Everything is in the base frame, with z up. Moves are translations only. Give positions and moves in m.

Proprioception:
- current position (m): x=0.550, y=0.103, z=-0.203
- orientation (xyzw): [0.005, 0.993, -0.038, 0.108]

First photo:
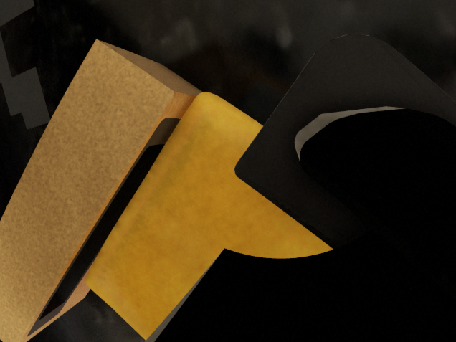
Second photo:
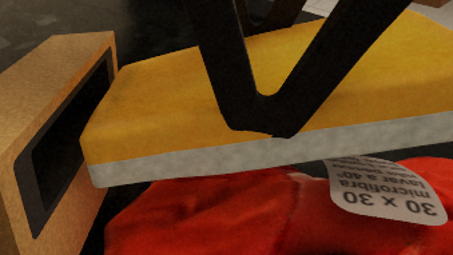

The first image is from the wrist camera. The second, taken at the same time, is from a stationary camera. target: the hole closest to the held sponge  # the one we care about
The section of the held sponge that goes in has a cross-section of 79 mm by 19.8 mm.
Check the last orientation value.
[0.005, 0.993, -0.038, 0.108]
